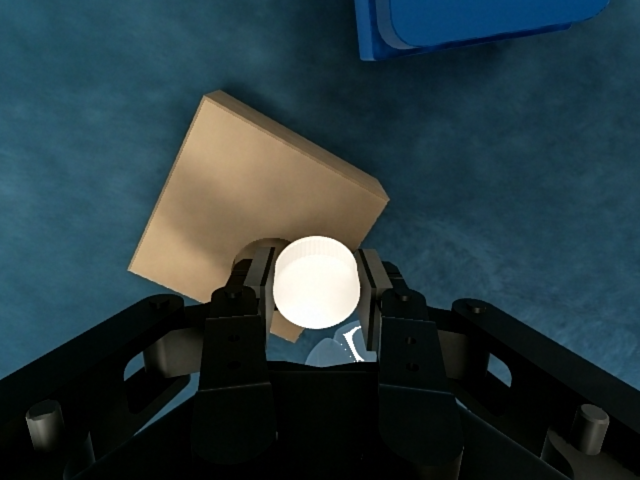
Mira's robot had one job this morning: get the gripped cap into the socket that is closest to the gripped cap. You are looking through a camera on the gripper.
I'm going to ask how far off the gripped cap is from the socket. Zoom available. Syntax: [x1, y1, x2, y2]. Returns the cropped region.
[180, 120, 460, 400]
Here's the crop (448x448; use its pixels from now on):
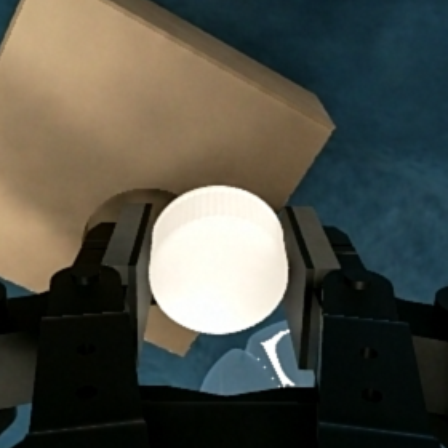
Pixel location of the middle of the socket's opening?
(148, 249)
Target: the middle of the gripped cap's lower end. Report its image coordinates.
(217, 245)
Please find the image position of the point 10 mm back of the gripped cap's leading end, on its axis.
(218, 267)
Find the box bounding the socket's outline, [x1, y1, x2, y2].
[82, 188, 214, 305]
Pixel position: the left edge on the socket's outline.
(81, 246)
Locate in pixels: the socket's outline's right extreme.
(214, 251)
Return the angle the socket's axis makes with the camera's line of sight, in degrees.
28.9
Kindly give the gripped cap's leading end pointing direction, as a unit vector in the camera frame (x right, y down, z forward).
[-0.03, -0.44, 0.90]
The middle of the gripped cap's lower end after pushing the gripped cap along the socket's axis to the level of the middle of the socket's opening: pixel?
(216, 233)
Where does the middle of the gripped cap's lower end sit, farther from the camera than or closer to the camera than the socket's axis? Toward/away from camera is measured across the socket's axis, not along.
closer
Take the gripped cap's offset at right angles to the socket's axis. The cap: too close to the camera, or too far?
Too close
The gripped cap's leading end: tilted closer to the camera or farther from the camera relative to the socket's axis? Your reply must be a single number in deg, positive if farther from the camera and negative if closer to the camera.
-2.1
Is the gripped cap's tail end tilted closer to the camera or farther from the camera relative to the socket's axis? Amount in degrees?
2.1° farther
